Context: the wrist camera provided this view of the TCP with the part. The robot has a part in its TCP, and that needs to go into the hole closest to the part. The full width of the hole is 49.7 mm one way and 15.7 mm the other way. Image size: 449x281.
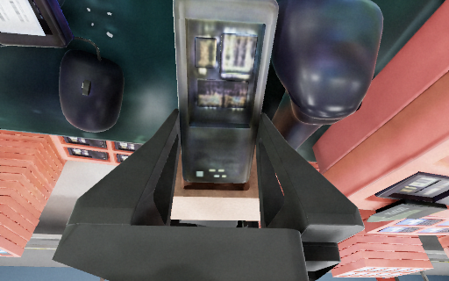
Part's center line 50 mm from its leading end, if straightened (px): (222, 133)
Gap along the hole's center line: 3 mm
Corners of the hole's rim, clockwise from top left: (182, 169), (248, 172), (250, 190), (180, 189)
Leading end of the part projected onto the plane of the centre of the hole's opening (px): (215, 180)
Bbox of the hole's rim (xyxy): [180, 169, 250, 190]
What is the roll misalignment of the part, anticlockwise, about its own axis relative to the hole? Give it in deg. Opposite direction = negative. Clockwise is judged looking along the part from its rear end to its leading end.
0
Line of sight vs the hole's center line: 29°
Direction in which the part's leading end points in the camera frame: [-0.06, 0.82, 0.56]
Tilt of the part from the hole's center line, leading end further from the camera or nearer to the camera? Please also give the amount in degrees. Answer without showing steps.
Nearer, 17°
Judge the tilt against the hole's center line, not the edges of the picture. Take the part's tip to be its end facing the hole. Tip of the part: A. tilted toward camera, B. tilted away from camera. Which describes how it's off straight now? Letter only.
A
